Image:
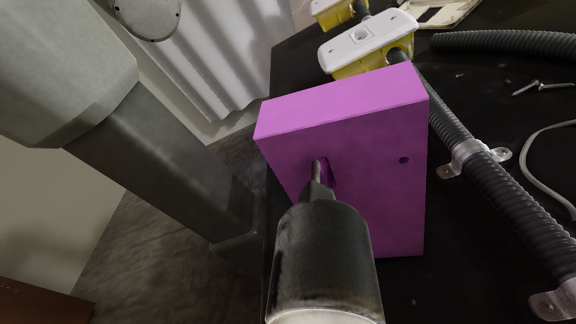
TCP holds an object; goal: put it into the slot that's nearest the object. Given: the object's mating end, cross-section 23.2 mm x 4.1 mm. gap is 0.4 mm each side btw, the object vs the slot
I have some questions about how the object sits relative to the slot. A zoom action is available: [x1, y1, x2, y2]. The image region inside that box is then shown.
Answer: [160, 44, 440, 324]
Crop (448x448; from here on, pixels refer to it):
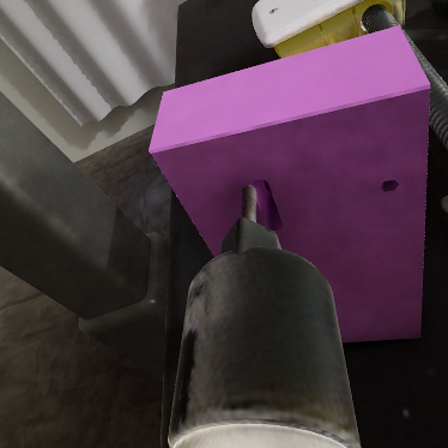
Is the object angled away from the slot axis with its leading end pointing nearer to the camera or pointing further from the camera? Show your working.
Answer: If it were straight, the object would be seen about 51° from end-on
It's seen about 43° from end-on
Its rear end leans 51 - 43 = 8° nearer to the camera, so its leading end points further from the camera
Answer: further
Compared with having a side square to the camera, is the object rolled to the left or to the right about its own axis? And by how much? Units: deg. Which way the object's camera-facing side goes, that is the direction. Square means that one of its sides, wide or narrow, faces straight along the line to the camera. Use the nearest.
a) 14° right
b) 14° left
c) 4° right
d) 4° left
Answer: b
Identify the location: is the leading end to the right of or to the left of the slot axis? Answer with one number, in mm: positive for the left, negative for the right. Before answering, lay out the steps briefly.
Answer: Leading end at (257, 213), slot at (267, 206)
Gap along the axis ≈ 2.0 mm
Pushed straight in, it lands at (257, 207)
Its miss has a component of 10.3 px to the left
Scale that way ≈ 3.4 px/mm
Offset = 10.3 / 3.4 = 3.0 mm
Answer: 3.0
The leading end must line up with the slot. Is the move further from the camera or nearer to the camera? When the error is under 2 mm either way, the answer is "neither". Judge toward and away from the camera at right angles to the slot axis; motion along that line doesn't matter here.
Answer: neither
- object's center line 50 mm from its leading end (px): (262, 383)
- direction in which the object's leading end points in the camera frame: [0.08, -0.63, 0.77]
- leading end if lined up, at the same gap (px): (267, 211)
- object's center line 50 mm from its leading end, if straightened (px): (260, 397)
